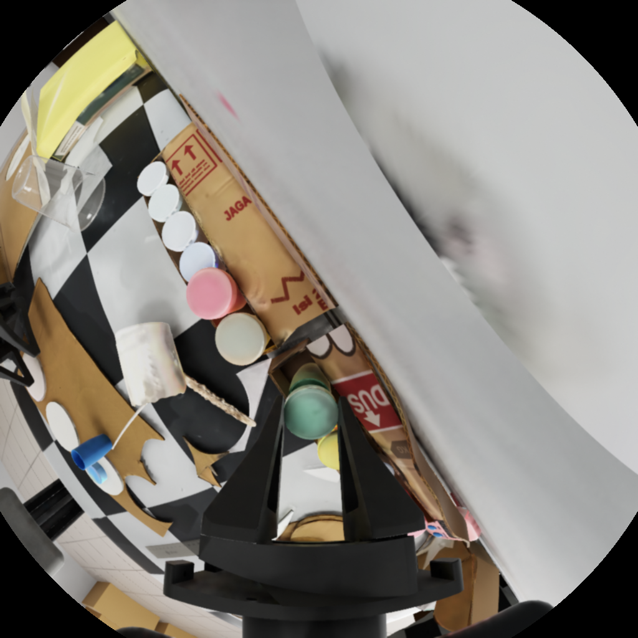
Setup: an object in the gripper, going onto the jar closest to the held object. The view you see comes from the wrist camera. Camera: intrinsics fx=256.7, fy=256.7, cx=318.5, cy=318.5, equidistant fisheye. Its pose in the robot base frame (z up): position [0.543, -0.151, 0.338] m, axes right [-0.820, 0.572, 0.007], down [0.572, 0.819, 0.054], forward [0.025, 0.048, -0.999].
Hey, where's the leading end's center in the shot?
(310, 410)

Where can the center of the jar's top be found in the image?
(309, 398)

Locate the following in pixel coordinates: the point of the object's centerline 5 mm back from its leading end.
(310, 412)

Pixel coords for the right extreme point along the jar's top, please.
(331, 399)

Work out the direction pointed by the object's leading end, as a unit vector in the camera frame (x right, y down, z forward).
[-0.06, 0.02, 1.00]

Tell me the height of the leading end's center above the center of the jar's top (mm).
4.6 mm

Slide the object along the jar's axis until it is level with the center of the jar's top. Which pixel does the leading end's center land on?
(310, 406)

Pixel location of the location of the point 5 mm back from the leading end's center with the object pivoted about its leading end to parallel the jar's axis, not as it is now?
(310, 413)

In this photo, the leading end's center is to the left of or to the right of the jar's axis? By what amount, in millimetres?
right, 1.1 mm

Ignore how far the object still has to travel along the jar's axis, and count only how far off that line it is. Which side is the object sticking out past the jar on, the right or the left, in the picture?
right

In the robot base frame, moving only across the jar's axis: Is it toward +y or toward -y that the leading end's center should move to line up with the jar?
-y

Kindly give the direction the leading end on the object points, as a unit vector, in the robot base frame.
[0.08, 0.04, -1.00]

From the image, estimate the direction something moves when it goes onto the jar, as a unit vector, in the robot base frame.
[0.00, 0.00, -1.00]

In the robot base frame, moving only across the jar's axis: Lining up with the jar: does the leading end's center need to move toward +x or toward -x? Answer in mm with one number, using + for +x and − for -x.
-2.5

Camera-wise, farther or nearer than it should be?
Farther

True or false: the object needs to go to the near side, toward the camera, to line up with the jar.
True
